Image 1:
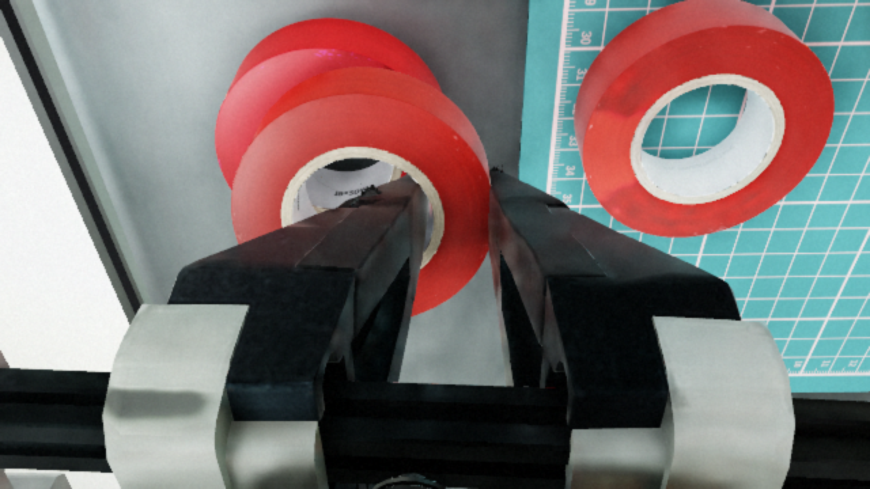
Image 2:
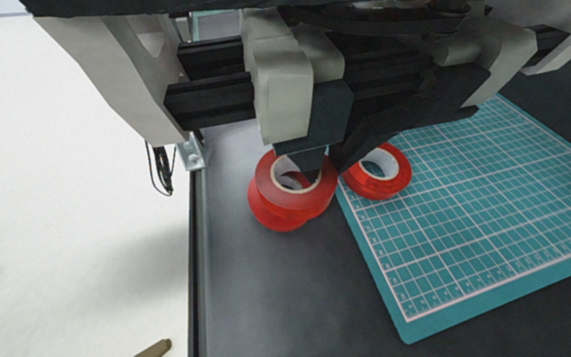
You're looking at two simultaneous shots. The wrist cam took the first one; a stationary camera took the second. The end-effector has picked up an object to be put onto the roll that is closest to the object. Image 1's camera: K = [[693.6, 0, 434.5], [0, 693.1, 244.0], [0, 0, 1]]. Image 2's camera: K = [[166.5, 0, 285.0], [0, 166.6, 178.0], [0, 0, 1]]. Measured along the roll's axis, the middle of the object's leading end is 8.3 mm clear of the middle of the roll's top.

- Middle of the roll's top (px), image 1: [332, 159]
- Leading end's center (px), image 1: [370, 183]
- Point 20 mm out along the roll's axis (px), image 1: [322, 206]
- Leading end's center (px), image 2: [295, 186]
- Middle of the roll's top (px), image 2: [282, 191]
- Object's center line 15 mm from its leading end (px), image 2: [295, 174]
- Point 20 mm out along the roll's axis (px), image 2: [282, 179]
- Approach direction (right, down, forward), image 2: [-0.02, 0.49, 0.87]
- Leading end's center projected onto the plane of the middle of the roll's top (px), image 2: [294, 190]
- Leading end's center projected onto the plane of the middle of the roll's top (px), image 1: [372, 165]
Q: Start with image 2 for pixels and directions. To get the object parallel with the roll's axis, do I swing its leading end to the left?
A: Yes
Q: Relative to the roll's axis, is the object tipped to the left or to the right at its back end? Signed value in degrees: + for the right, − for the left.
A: -2
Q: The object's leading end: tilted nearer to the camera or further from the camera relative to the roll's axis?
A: Nearer
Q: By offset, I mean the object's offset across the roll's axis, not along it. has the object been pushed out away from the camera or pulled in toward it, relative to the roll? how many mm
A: pushed out away from the camera, 1.7 mm
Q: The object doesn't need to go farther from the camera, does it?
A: No, it doesn't.
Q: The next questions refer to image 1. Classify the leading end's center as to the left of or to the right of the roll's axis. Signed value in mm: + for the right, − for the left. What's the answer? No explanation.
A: 10.3
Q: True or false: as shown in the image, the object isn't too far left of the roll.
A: True
